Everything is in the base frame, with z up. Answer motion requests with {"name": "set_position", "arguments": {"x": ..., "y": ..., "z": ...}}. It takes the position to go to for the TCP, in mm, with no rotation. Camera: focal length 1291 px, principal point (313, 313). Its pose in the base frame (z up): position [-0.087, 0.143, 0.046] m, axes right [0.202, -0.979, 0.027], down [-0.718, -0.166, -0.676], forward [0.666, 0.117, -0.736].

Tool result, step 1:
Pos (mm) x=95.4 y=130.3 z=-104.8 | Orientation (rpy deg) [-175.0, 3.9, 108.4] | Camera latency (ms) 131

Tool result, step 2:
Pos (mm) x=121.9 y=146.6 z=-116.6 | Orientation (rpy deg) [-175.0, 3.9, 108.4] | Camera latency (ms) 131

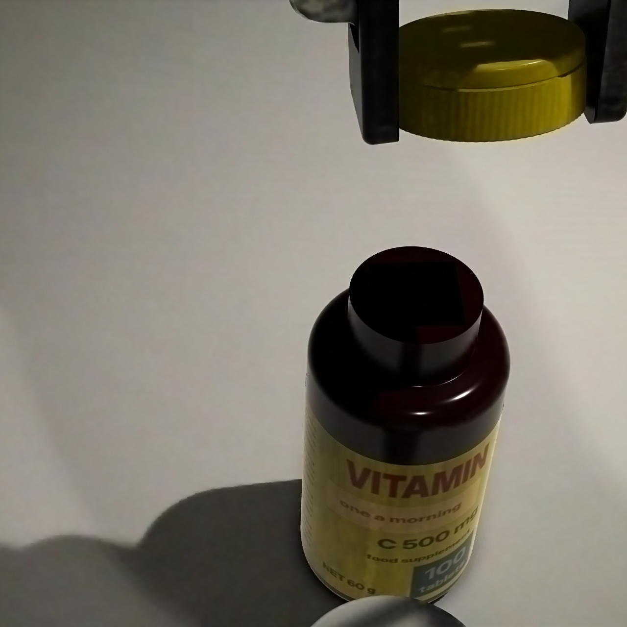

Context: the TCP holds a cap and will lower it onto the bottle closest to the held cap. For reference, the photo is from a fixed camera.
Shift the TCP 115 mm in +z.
{"name": "set_position", "arguments": {"x": 121.9, "y": 146.6, "z": -1.6}}
